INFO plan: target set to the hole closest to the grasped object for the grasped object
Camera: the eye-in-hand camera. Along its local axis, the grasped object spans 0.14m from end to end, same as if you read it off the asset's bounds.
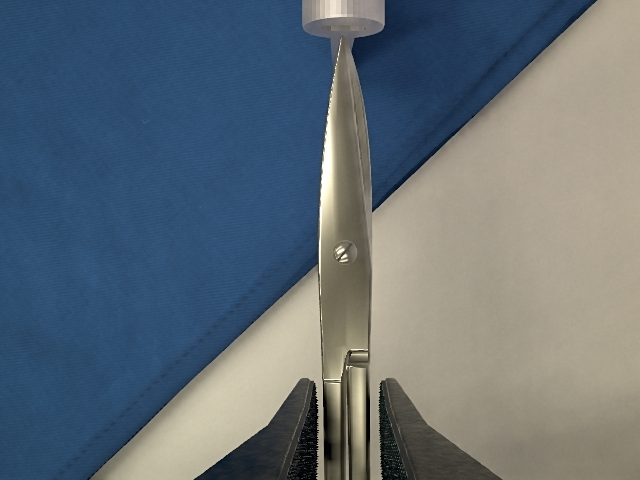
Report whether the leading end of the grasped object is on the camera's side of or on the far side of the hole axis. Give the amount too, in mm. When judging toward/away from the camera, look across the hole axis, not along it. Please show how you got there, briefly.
Leading end at [343, 36], hole at [343, 28]
Gap along the axis ≈ 1.7 mm
Pushed straight in, it lands at [343, 28]
Its miss has a component of 0.0 px away from the camera
Scale that way ≈ 1.22 px/mm
Offset = 0.0 / 1.22 = 0.0 mm
Answer: 0.0 mm
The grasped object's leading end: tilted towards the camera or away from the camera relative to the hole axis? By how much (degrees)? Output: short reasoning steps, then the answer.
If it were straight, the grasped object would be seen about 76° from end-on
It's seen about 70° from end-on
Its back end leans 76 - 70 = 6° towards the camera, so its leading end points away from the camera
Answer: Away, 6°
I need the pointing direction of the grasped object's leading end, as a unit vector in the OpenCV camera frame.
[-0.01, -1.00, 0.08]
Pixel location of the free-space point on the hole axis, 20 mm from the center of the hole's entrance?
[343, 121]
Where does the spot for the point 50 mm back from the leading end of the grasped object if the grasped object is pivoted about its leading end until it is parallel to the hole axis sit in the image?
[344, 267]
